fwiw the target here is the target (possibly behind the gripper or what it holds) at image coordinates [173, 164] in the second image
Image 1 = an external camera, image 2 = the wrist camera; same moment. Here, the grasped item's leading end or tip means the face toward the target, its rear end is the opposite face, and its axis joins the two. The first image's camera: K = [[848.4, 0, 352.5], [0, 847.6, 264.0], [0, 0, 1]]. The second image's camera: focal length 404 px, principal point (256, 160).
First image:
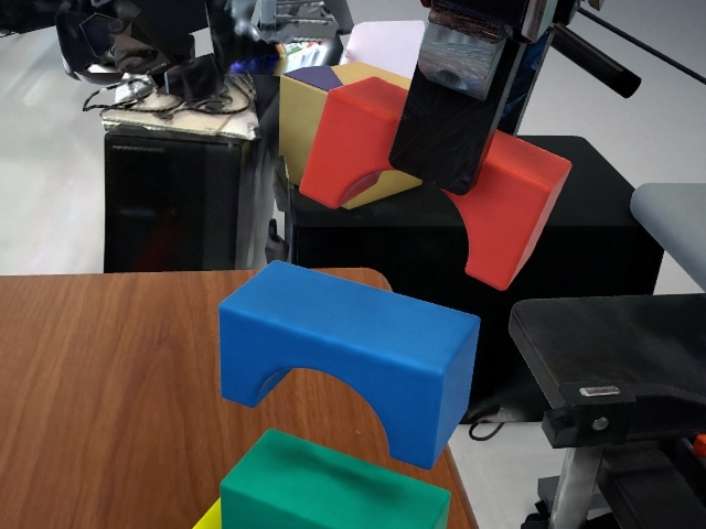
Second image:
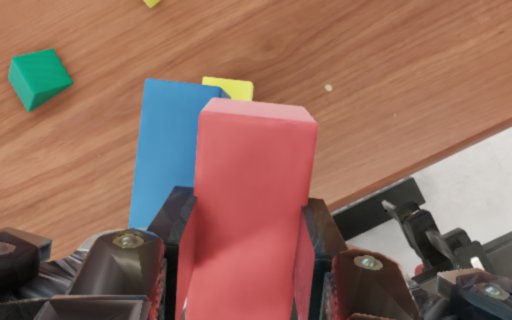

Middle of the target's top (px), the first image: (349, 309)
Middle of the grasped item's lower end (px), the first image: (415, 225)
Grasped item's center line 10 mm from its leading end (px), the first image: (428, 193)
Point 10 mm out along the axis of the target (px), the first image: (351, 274)
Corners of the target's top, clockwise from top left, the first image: (215, 303), (273, 257), (483, 314), (443, 373)
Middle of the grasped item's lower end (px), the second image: (248, 192)
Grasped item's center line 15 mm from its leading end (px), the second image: (248, 209)
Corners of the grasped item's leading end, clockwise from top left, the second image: (211, 96), (305, 106), (281, 276), (198, 268)
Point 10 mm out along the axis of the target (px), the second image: (165, 165)
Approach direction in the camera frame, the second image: [0.07, -0.03, 1.00]
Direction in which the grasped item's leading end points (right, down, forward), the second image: [-0.01, -0.27, 0.96]
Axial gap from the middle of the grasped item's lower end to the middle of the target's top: 1.23 cm
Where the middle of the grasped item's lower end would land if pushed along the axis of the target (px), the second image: (251, 188)
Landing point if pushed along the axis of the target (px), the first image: (412, 266)
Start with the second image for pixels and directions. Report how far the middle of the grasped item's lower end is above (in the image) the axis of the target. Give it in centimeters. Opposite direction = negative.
-0.86
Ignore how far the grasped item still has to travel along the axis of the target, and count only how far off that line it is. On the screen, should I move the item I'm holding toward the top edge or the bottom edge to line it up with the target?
top
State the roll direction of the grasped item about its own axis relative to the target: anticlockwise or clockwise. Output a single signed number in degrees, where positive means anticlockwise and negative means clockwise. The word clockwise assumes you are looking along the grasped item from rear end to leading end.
1
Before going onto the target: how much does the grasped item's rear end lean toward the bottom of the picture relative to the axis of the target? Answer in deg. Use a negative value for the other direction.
14
